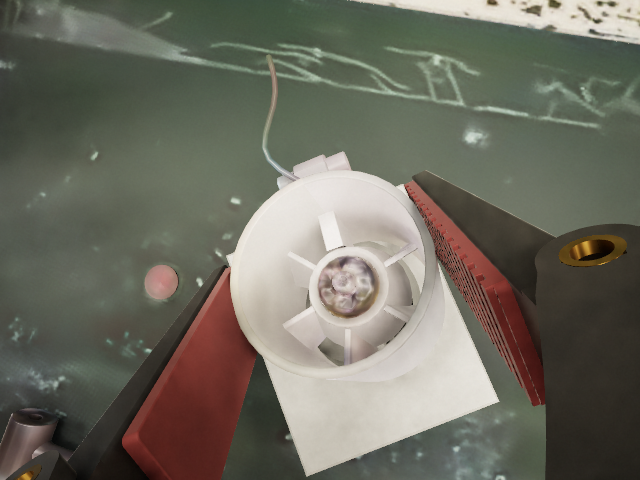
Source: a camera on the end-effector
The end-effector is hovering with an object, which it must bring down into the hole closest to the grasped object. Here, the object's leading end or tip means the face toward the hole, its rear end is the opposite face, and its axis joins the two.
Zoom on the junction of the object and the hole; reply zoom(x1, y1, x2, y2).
zoom(190, 180, 490, 480)
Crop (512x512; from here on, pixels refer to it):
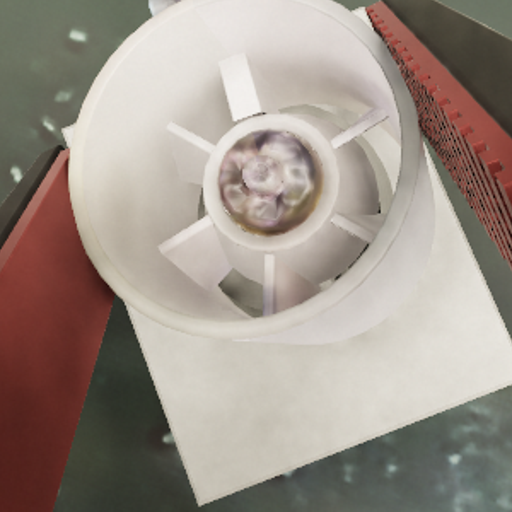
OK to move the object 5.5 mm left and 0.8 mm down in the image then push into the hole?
Not yet. Tilt the object's rear end 14° right and 12° down in the image, pivoting on its leading end. Then make that move, and slide it straight in.
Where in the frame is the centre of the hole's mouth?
x=280, y=213
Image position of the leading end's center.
x=305, y=212
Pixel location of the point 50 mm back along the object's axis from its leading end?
x=239, y=154
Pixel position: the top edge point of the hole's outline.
x=279, y=100
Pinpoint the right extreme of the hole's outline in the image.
x=396, y=214
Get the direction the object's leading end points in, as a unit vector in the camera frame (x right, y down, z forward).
[0.32, 0.32, 0.89]
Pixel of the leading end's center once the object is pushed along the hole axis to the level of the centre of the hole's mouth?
x=302, y=210
